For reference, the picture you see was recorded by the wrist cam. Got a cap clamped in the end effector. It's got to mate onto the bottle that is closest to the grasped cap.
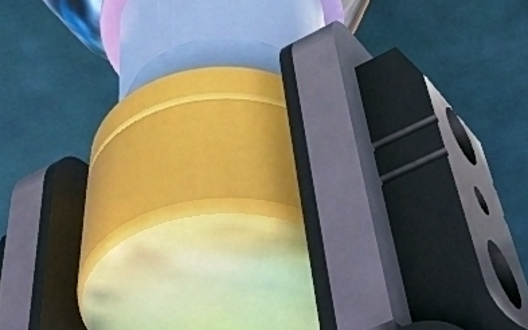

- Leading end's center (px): [224, 164]
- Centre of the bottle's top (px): [226, 123]
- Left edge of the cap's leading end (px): [91, 166]
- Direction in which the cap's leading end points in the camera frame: [-0.02, -0.62, 0.79]
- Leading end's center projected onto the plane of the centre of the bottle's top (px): [223, 135]
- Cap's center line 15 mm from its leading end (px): [224, 265]

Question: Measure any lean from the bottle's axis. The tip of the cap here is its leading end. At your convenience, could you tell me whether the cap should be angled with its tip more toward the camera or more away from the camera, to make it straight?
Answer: Away

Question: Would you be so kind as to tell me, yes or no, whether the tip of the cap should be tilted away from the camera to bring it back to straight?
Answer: Yes

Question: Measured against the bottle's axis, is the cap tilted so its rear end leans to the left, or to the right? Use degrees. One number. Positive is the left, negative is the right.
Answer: 1

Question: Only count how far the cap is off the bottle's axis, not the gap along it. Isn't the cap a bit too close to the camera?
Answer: No

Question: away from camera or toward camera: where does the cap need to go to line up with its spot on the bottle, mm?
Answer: toward camera, 2.1 mm
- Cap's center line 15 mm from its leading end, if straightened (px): [226, 261]
